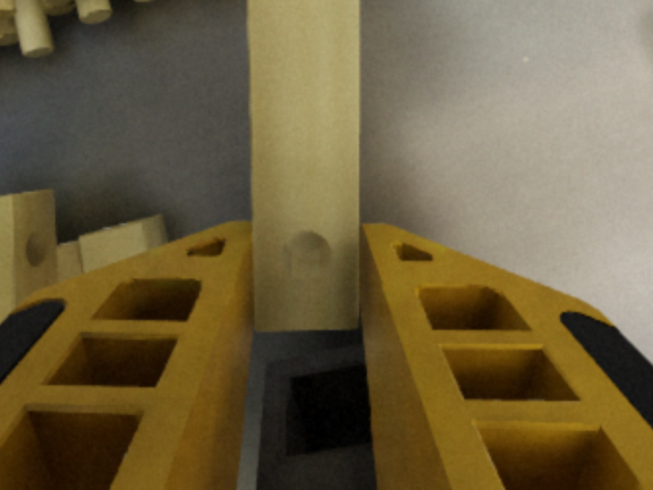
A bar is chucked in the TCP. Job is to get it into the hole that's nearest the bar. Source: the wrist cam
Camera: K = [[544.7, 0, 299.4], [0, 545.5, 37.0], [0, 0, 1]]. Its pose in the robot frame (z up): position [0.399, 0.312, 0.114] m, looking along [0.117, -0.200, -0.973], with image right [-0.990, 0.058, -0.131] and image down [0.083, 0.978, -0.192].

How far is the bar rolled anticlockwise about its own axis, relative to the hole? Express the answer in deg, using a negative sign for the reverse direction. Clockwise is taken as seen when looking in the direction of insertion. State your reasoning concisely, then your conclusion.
Across its leading end, its midline runs from [257, 307] to [353, 304]
Matched to the hole, that would run from [257, 305] to [354, 306]
So it's rolled about 4° anticlockwise
=> 4
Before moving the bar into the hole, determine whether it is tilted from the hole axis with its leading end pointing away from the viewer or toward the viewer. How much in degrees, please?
7° toward
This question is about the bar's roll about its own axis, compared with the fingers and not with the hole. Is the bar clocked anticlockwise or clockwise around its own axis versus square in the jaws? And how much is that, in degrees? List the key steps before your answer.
Across its leading end, its midline runs from [257, 307] to [353, 304]
Square in the fingers, that would run from [257, 306] to [354, 305]
So it's rolled about 2° anticlockwise
=> 2° anticlockwise
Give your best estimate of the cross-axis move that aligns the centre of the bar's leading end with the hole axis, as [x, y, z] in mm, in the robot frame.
[0.3, 1.4, 2.2]
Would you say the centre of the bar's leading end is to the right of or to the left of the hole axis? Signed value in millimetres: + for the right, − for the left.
1.2
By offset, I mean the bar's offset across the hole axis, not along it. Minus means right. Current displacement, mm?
-1.2 mm
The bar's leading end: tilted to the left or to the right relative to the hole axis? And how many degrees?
17° left
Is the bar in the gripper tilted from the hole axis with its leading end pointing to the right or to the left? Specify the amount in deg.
17° left
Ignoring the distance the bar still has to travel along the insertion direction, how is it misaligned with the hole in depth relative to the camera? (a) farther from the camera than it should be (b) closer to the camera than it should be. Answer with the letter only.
a
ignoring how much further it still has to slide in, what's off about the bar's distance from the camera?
it's too far
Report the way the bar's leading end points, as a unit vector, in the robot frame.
[0.09, 0.94, -0.32]
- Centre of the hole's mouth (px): [334, 406]
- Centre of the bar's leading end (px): [305, 305]
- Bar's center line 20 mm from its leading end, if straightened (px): [273, 214]
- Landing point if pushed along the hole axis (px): [336, 392]
